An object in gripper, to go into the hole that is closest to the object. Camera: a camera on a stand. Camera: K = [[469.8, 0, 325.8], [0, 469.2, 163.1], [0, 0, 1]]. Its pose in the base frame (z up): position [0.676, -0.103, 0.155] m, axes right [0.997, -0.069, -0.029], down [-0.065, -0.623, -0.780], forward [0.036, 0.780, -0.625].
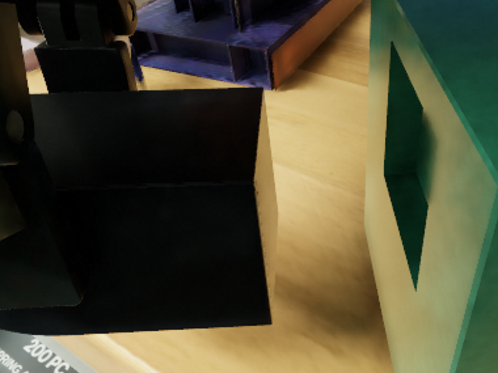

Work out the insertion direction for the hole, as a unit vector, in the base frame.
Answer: [1.00, 0.01, 0.00]

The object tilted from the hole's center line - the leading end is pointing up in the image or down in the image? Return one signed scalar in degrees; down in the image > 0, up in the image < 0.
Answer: 1

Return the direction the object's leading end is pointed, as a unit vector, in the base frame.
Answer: [1.00, -0.01, 0.00]

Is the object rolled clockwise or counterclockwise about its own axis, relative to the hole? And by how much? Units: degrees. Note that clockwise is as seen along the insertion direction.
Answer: counterclockwise, 4 degrees

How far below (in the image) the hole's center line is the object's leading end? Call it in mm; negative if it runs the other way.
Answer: 7.1

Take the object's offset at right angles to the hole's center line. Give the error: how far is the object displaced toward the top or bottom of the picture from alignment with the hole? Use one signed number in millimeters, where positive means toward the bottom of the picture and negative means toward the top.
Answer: +7.1 mm

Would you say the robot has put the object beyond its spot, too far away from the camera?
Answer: Yes

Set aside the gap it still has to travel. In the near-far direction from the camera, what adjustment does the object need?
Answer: Move it nearer the camera.

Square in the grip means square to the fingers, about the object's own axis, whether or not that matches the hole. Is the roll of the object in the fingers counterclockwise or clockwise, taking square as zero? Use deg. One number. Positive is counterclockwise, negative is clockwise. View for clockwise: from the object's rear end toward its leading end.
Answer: -1

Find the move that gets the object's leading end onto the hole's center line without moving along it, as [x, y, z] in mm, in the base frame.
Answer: [0.0, -0.1, 9.5]

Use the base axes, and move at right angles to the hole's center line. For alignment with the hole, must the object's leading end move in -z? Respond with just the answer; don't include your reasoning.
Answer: no

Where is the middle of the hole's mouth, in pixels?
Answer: (403,162)

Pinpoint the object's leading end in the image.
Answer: (269,200)

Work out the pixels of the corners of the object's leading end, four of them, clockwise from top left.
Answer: (265,85), (279,211), (274,326), (253,181)

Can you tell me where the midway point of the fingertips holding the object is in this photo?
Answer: (82,224)

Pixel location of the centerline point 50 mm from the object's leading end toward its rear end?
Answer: (74,211)

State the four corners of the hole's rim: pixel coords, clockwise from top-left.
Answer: (391,38), (438,139), (416,293), (383,175)

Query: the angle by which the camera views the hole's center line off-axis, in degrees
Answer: 78 degrees

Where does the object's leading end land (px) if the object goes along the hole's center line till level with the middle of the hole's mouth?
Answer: (400,190)
